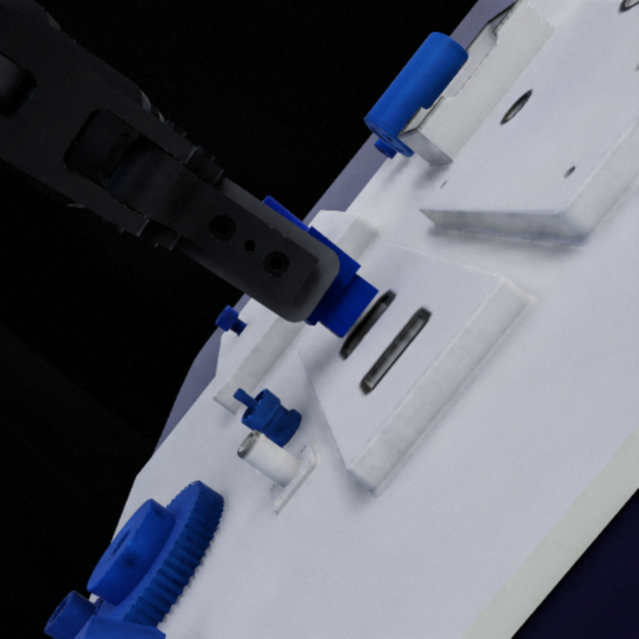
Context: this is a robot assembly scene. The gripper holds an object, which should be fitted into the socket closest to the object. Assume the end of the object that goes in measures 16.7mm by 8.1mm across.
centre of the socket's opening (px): [366, 323]
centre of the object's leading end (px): [358, 314]
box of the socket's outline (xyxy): [343, 295, 391, 355]
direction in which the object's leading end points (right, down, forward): [0.78, 0.62, 0.11]
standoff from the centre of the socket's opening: 3.7 mm
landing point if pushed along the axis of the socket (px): [368, 322]
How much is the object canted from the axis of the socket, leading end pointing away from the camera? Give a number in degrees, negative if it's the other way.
-4
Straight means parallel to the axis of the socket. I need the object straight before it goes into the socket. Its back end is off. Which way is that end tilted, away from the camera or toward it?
Away from the camera.
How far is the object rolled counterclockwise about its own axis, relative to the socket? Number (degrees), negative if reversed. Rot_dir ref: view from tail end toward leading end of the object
9
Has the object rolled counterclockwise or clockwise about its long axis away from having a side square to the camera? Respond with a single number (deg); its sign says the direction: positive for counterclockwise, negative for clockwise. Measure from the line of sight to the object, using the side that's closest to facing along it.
8
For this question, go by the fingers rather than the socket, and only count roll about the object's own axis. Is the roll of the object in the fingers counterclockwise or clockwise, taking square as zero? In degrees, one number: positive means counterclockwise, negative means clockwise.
9
